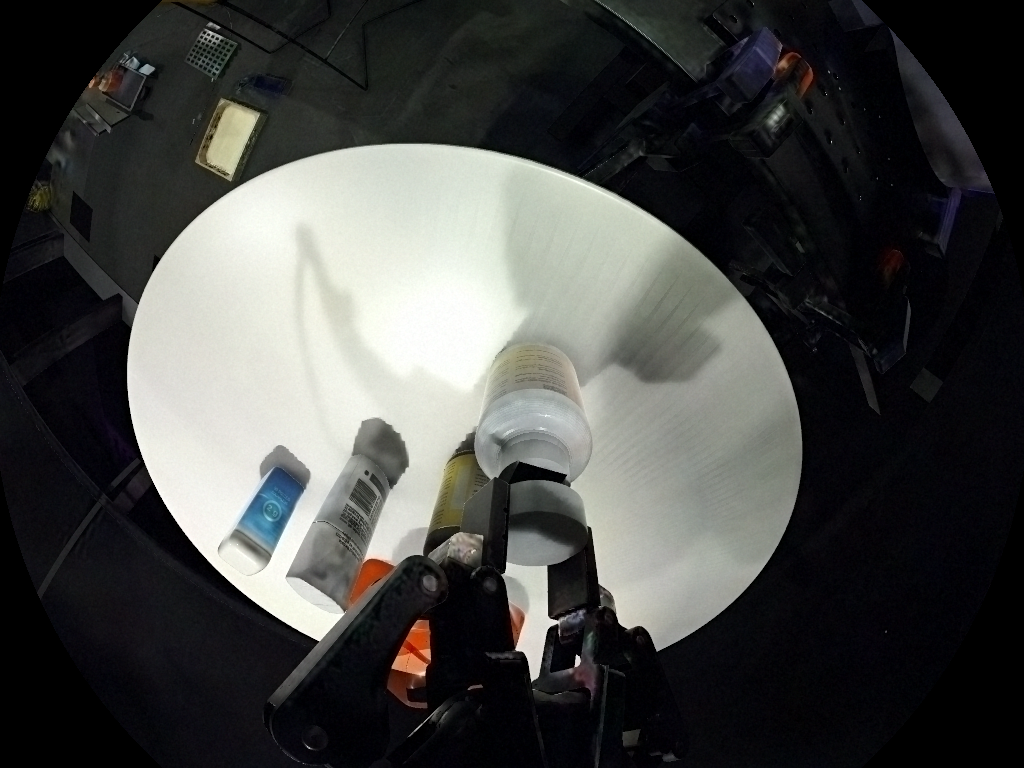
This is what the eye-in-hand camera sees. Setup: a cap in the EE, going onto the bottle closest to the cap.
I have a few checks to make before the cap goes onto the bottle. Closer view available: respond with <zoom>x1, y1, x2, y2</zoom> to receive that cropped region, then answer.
<zoom>460, 430, 630, 600</zoom>
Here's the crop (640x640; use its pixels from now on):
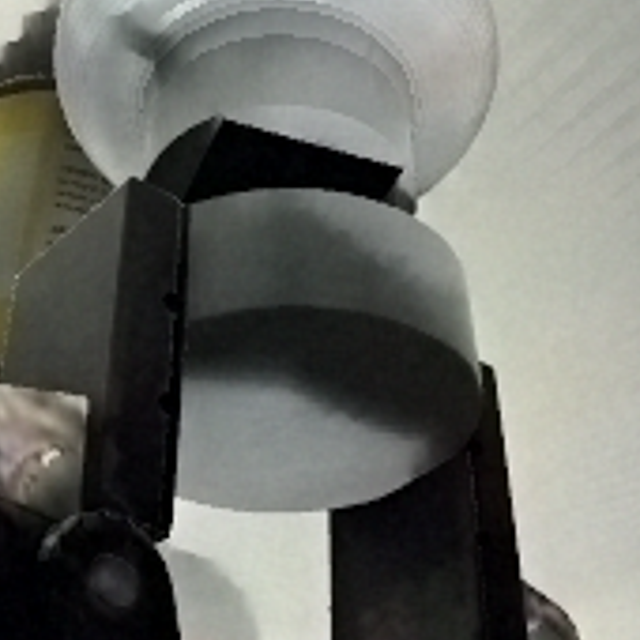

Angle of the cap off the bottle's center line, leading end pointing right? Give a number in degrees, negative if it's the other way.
0
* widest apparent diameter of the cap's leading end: 370 px
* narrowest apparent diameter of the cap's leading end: 220 px
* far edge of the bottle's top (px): x=280, y=300
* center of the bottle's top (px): x=279, y=209

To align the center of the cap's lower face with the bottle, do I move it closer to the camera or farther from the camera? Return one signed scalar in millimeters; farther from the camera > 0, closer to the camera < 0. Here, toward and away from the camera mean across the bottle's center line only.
-3.4

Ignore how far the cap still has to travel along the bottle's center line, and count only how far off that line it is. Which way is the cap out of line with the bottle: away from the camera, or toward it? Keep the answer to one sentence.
It is out of line away from the camera.
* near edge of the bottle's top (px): x=277, y=103
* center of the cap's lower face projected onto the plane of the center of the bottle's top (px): x=282, y=230
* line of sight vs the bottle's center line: 45°
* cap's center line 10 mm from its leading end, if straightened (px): x=284, y=384
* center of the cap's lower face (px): x=283, y=310
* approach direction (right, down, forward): [0.04, -0.48, 0.88]
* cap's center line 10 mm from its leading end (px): x=285, y=387
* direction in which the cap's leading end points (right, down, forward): [0.03, -0.53, 0.85]
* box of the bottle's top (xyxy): [141, 105, 417, 299]
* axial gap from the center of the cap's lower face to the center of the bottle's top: 12.1 mm

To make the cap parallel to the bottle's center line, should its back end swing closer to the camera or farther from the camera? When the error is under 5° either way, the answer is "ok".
ok

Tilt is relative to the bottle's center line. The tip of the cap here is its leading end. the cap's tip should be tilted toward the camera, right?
no
